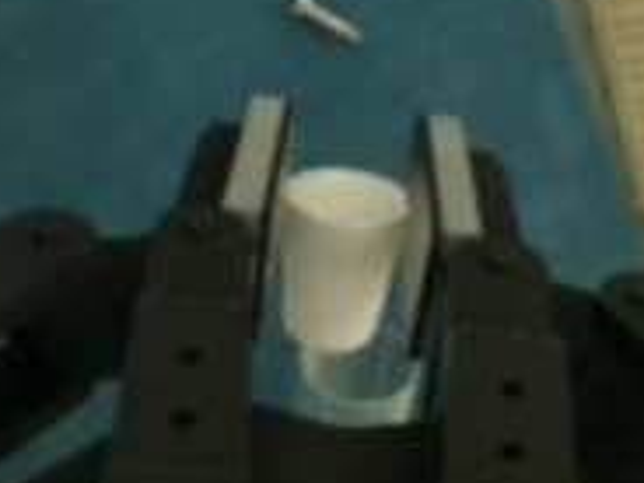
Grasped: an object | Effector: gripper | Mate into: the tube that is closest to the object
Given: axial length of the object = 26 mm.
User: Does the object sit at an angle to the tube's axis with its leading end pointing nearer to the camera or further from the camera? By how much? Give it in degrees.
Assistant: 12° nearer
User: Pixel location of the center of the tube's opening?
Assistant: (360, 359)
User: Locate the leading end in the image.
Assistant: (327, 329)
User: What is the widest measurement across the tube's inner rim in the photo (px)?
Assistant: 108
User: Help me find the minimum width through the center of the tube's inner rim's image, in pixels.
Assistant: 75
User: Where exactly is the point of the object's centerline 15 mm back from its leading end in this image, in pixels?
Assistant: (339, 254)
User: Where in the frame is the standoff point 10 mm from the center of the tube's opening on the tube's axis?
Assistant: (367, 319)
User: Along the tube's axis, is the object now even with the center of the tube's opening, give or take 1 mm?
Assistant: No
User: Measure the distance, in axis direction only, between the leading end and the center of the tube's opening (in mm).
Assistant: 6.1
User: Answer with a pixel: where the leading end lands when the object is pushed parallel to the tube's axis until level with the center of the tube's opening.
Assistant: (323, 353)
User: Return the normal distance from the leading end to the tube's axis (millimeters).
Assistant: 6.4
